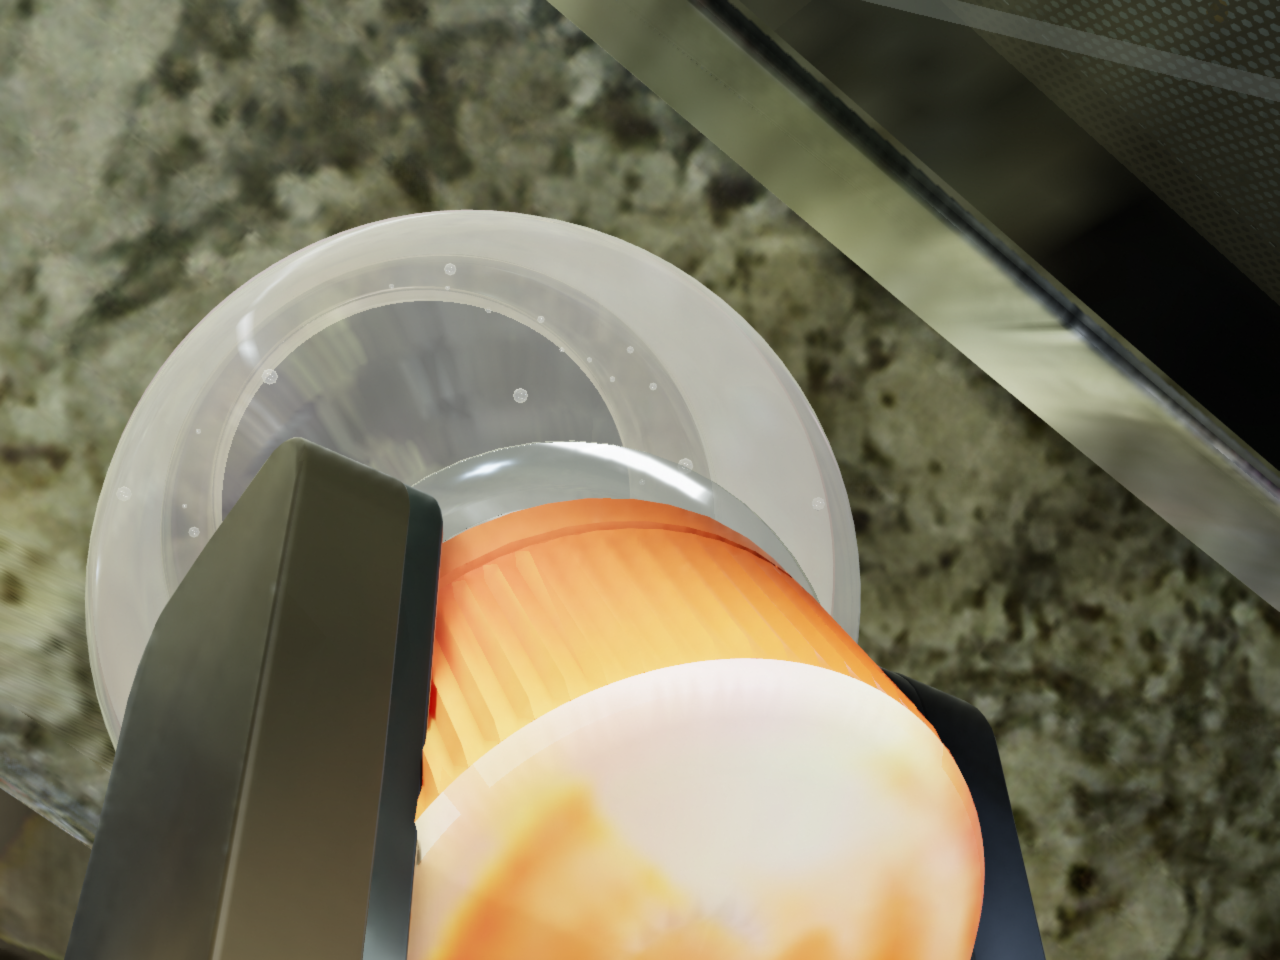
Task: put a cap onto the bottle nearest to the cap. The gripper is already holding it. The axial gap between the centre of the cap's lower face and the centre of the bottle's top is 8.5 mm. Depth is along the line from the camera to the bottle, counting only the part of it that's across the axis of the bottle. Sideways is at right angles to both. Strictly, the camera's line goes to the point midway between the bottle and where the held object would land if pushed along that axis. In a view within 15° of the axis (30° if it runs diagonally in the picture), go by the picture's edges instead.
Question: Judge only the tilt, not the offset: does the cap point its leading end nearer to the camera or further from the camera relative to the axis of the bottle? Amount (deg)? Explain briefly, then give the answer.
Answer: Leading end at (573, 768)
10 mm back along its center line: (636, 884)
If it were straight, that would be at (606, 827)
The difference has a component of 69.0 px further from the camera
At about 21.45 px/mm, that's 69.0 / 21.45 = 3.2 mm
Its back end leans asin(3.2 / 10) = 19° that way, so its leading end points nearer to the camera
=> Nearer, 19 deg
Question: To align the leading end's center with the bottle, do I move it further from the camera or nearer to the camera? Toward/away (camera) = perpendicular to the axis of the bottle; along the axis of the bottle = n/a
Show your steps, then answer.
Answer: Leading end at (573, 768), bottle at (568, 731)
Gap along the axis ≈ 8.5 mm
Pushed straight on, it lands at (551, 729)
Its miss has a component of 11.4 px nearer to the camera
Scale that way ≈ 17.14 px/mm
Offset = 11.4 / 17.14 = 0.7 mm
=> Further
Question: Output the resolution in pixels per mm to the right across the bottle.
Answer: 17.8
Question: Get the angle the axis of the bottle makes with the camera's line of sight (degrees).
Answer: 16 deg
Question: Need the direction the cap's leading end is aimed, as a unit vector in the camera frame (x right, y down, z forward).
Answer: [-0.32, -0.35, 0.88]
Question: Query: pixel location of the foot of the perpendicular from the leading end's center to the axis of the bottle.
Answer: (592, 771)
